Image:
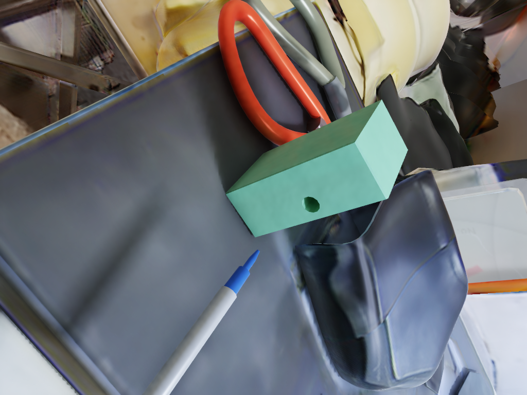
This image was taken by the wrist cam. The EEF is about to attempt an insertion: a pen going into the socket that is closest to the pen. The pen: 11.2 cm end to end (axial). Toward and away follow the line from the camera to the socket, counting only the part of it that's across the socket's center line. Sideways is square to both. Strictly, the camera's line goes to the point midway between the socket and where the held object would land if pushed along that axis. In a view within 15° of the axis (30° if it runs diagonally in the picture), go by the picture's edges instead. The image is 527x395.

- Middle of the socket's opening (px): [310, 204]
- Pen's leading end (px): [258, 250]
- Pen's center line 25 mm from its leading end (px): [215, 310]
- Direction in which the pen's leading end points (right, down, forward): [0.49, -0.62, 0.62]
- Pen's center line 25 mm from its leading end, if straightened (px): [219, 305]
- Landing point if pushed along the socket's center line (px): [296, 196]

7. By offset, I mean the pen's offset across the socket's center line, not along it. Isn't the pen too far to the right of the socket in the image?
No

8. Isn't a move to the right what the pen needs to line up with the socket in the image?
Yes

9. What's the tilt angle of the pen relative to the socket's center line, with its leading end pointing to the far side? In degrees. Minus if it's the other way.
-9
